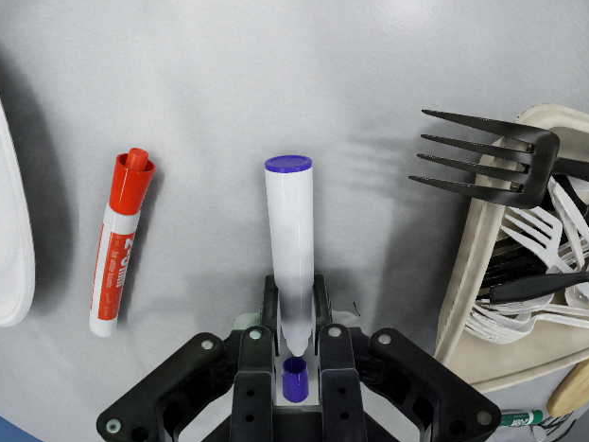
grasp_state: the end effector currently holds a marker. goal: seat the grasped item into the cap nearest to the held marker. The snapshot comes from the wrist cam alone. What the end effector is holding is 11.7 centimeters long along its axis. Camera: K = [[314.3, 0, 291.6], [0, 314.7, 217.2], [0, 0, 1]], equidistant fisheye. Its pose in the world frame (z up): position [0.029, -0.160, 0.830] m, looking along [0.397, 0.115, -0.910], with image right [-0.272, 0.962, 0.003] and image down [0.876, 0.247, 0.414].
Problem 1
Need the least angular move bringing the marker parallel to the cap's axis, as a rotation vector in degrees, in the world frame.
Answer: [0, -1, -1]
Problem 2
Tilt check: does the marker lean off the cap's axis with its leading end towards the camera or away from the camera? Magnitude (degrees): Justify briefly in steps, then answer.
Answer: Leading end at [299, 358]
50 mm back along its center line: [295, 295]
If it were straight, that would be at [297, 293]
The difference has a component of 1.4 px towards the camera
At about 1.26 px/mm, that's 1.4 / 1.26 = 1.1 mm
Its rear end leans asin(1.1 / 50) = 1° that way, so its leading end points away from the camera
So: Away, 1 deg
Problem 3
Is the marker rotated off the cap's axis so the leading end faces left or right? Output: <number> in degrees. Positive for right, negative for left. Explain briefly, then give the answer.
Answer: Leading end at [299, 358]
50 mm back along its center line: [295, 295]
If it were straight, that would be at [297, 293]
The difference has a component of 1.6 px left
At about 2.03 px/mm, that's 1.6 / 2.03 = 0.8 mm
Its rear end leans asin(0.8 / 50) = 1° that way, so its leading end points right
So: 1
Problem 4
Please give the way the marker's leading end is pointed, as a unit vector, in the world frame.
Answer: [0.95, 0.32, -0.03]
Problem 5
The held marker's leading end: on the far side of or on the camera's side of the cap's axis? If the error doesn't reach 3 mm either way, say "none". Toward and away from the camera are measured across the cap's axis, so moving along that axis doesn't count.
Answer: none
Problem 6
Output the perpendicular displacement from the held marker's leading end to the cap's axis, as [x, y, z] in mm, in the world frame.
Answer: [0.8, -2.7, -0.1]
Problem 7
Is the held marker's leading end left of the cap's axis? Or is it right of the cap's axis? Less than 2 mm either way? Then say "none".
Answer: Right
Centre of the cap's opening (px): [294, 365]
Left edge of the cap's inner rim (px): [284, 365]
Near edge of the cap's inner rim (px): [294, 373]
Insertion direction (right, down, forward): [0.03, 0.91, 0.42]
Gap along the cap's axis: 6.9 mm
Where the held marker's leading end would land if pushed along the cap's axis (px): [299, 365]
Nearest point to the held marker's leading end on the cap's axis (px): [294, 358]
